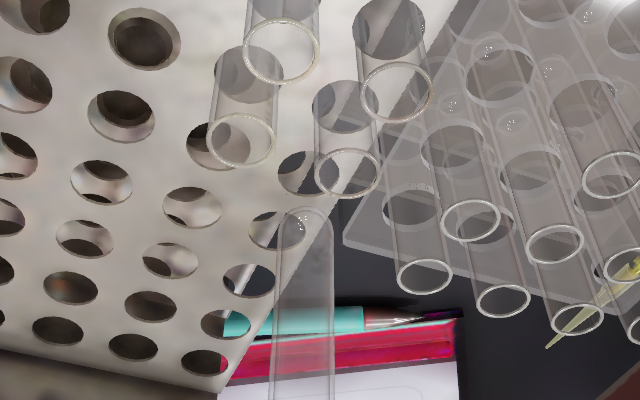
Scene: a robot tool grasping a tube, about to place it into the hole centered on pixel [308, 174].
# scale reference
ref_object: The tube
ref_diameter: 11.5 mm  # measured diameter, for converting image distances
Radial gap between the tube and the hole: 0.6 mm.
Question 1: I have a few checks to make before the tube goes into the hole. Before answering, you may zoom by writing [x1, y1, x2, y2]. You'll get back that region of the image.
[180, 80, 500, 400]
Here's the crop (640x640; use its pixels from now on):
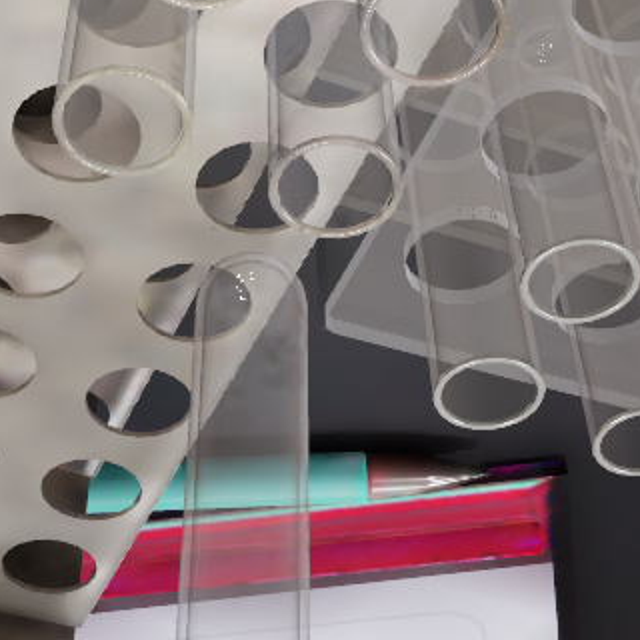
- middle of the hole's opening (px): (257, 189)
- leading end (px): (252, 265)
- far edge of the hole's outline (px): (257, 234)
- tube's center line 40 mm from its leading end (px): (243, 603)
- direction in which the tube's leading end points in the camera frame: [0.01, -0.73, 0.68]
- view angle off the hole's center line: 41.8°
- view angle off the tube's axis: 48.0°
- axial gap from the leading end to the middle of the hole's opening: 2 mm
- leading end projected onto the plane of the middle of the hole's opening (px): (252, 251)
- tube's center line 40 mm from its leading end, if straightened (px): (254, 589)
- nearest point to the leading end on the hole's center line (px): (257, 202)
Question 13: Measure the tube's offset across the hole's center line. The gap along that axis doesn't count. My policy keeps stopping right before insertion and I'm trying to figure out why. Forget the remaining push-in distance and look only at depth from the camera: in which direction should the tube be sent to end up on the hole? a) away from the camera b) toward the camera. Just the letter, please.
b
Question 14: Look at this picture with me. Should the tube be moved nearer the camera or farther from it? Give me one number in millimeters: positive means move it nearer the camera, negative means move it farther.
+9 mm
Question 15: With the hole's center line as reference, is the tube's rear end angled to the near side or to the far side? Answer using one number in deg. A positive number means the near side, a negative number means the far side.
-3.2
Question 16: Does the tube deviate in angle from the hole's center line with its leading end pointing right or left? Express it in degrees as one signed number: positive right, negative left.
1.3
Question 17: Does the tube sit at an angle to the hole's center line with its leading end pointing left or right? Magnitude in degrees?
right, 1.3°
